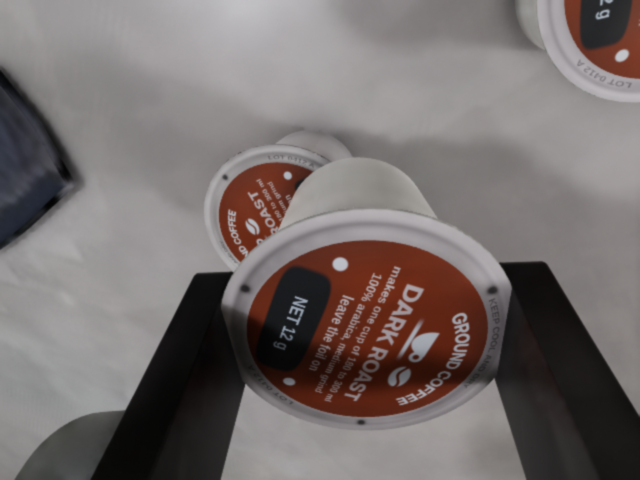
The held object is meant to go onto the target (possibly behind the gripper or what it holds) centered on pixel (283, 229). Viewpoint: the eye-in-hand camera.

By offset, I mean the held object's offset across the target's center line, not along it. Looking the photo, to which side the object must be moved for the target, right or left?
Left
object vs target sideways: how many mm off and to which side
18.6 mm, right
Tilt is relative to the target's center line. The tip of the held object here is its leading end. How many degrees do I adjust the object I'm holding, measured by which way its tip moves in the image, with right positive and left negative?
7°
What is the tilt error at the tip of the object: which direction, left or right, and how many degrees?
Left, 7°
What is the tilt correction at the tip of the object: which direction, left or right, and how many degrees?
Right, 7°
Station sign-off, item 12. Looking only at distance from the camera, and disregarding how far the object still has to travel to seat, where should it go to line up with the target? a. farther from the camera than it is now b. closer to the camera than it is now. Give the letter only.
a
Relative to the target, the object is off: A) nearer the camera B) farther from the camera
A
